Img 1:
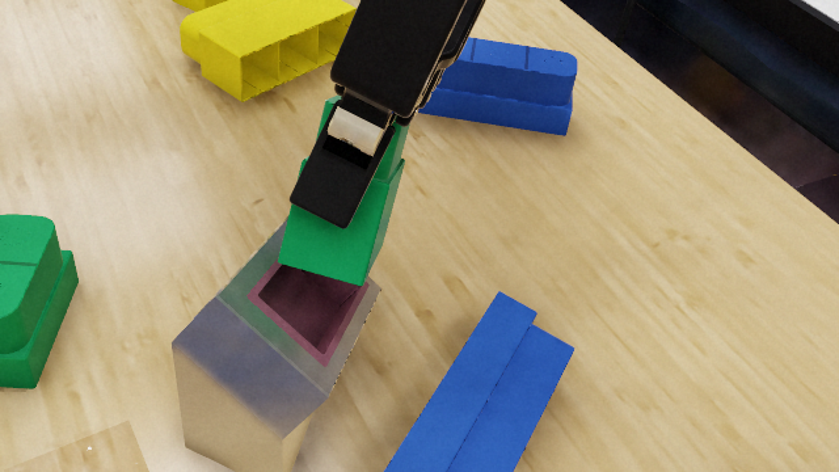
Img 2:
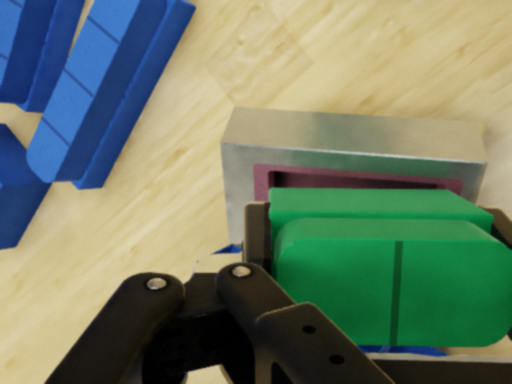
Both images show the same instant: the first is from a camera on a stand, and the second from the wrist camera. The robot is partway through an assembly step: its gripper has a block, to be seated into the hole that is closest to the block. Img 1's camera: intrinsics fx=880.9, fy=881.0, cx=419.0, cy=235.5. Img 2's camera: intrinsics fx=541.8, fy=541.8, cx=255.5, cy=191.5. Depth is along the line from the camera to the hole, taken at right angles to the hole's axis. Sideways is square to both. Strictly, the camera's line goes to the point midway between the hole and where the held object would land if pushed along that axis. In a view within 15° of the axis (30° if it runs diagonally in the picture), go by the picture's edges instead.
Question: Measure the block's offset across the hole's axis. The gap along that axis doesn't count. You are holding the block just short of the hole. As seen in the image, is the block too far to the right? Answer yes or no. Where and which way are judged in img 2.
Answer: Yes

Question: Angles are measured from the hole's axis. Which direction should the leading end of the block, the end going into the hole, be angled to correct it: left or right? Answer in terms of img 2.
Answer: right

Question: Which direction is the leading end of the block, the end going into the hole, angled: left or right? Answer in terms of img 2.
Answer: left

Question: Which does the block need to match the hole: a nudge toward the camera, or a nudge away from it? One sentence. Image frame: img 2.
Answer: It needs a nudge away from the camera.

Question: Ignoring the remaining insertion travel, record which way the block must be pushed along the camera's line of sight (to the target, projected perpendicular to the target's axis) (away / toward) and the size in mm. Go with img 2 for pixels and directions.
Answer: Away, 4.3 mm

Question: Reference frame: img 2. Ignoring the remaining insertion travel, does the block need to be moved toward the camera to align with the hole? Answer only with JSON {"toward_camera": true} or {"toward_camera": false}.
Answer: {"toward_camera": false}

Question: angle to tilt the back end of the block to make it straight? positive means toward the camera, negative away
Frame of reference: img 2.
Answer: -29°

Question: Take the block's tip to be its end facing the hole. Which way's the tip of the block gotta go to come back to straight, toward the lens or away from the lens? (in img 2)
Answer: Toward
